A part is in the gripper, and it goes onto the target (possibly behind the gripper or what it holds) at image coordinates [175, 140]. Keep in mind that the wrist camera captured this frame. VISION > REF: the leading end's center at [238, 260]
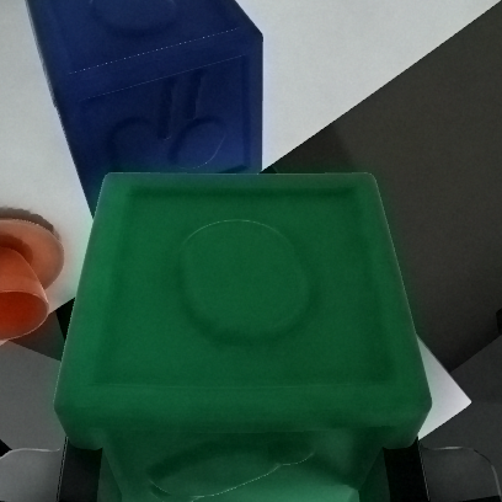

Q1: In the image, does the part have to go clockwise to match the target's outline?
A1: No.
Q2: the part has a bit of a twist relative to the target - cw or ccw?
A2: cw
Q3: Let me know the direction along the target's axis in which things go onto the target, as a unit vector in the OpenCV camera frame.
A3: [-0.45, -0.60, 0.66]
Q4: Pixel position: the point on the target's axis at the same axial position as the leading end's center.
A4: [239, 260]
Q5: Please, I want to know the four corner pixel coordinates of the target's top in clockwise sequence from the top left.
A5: [56, 94], [268, 34], [264, 173], [97, 231]
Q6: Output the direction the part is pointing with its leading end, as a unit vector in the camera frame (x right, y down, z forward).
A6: [-0.04, -0.54, 0.84]
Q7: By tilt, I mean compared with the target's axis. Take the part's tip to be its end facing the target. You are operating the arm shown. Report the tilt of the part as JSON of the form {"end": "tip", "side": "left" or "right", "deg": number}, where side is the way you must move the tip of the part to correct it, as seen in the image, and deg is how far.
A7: {"end": "tip", "side": "left", "deg": 21}
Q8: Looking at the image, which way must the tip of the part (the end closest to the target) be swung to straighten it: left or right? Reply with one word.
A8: left
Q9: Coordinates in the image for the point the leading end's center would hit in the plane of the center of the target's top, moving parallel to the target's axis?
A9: [174, 141]
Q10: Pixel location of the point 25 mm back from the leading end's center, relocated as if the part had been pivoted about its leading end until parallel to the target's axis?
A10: [290, 351]
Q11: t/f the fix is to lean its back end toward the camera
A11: false
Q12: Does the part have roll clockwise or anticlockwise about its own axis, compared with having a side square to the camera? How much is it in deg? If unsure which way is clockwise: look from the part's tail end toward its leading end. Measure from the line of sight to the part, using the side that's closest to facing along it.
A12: 0 degrees
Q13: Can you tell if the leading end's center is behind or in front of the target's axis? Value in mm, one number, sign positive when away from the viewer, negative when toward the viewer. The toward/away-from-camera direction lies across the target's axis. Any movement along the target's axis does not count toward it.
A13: 0
